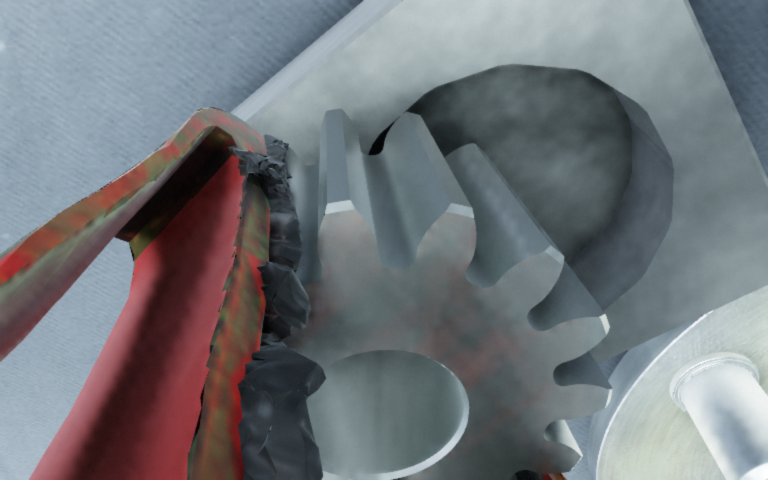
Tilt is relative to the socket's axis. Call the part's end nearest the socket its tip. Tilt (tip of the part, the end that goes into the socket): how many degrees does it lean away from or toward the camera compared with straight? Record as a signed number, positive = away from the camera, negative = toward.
2°

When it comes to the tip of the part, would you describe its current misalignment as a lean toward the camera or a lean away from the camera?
Away

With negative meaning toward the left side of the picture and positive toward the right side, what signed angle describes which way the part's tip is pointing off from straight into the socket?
-7°

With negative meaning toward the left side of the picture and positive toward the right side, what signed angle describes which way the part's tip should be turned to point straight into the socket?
+7°

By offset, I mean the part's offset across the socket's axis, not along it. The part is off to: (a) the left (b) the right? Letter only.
a

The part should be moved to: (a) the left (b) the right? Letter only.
b

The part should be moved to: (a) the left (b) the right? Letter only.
b
